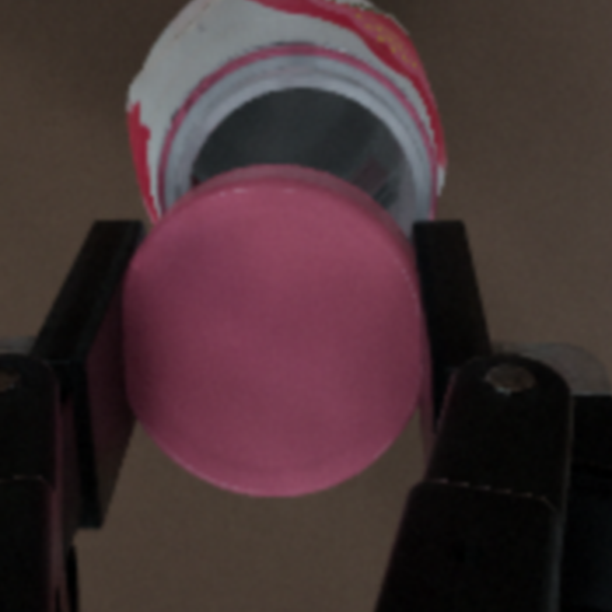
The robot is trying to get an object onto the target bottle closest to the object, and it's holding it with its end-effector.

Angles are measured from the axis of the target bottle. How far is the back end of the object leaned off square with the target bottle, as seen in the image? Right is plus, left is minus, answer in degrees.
-5°
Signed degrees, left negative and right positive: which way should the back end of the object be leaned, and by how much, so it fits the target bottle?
+5°
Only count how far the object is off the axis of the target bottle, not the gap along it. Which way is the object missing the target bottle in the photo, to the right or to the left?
It's missing it to the left.
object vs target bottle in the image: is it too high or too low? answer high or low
low
